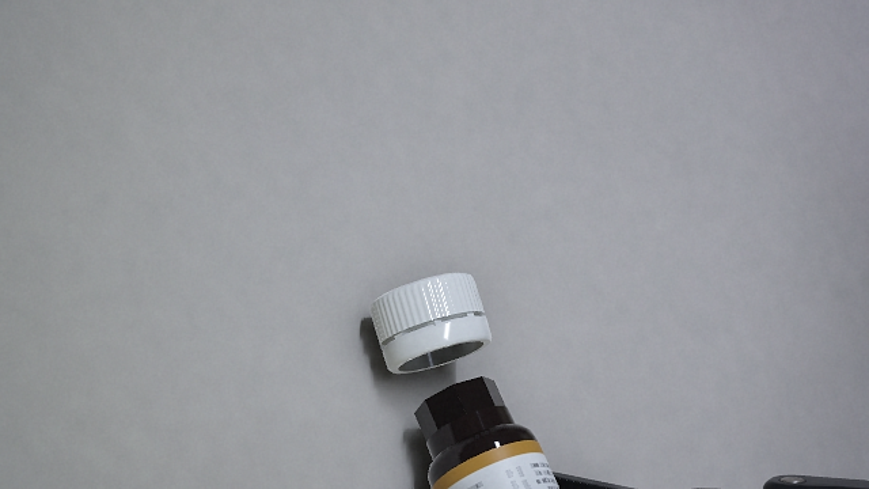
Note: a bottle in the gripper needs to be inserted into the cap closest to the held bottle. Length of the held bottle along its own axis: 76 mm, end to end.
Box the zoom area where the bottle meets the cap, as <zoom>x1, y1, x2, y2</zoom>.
<zoom>340, 289, 540, 489</zoom>
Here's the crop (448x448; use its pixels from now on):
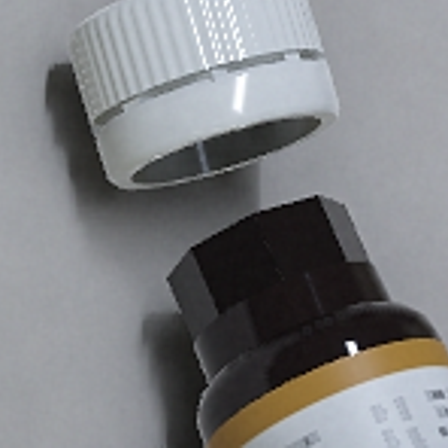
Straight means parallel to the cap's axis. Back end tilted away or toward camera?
toward
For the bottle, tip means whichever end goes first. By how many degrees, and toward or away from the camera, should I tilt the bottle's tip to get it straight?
6 degrees, toward the camera.
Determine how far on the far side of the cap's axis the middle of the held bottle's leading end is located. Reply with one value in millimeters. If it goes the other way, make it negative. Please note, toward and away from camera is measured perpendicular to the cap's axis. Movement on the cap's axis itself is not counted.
-0.3
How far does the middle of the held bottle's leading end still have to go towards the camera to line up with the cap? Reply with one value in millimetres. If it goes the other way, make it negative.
-0.3
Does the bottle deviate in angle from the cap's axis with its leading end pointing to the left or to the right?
left
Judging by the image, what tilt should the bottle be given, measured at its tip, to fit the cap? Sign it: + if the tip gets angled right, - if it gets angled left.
7°
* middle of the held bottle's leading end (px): (255,240)
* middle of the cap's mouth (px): (226,150)
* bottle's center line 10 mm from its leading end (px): (297,336)
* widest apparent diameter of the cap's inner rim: 197 px
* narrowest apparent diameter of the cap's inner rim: 34 px
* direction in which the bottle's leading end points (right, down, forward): [-0.39, -0.87, 0.31]
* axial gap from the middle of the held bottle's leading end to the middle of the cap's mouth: 8.9 mm
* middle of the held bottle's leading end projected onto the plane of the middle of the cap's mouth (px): (227,149)
